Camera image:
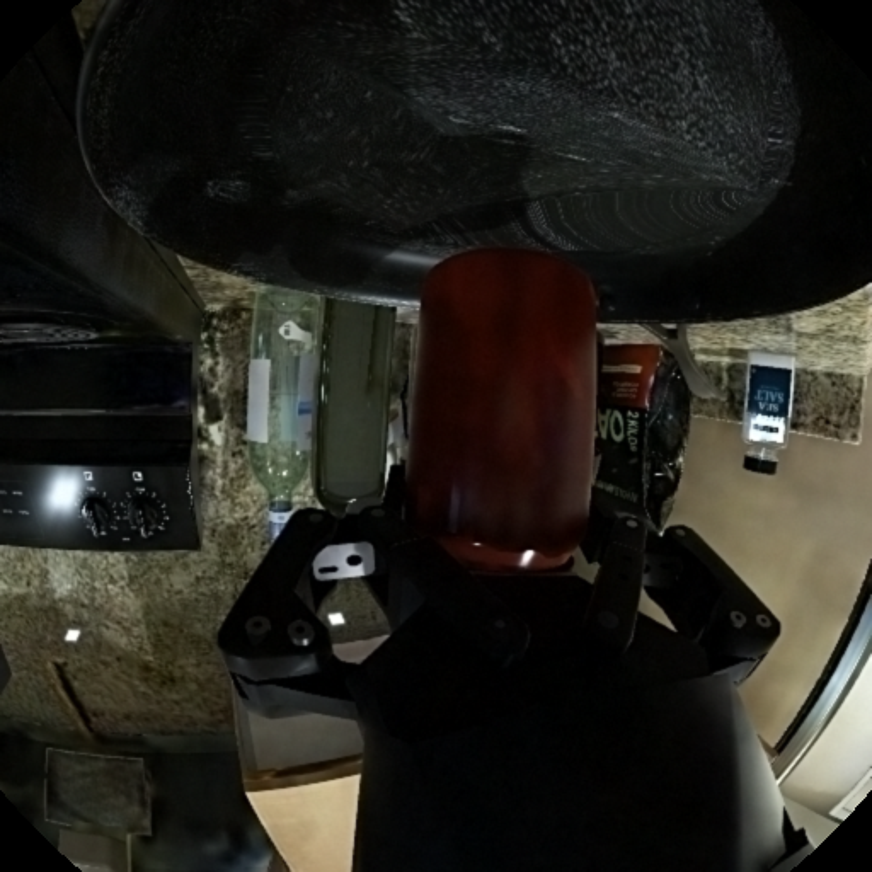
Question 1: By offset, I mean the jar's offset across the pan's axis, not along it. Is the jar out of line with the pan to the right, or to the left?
right

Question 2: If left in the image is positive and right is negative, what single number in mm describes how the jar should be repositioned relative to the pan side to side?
+2.2 mm

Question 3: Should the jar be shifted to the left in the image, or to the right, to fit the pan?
It should be shifted to the left.

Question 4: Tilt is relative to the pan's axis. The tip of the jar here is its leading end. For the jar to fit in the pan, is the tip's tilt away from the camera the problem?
Yes

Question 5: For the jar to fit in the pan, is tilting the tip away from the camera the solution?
No

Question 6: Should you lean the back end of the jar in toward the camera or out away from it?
away

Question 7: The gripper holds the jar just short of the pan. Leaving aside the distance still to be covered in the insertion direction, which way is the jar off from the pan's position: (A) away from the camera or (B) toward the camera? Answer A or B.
A

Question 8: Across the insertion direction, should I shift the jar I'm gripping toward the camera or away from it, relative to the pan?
I should shift it toward the camera.
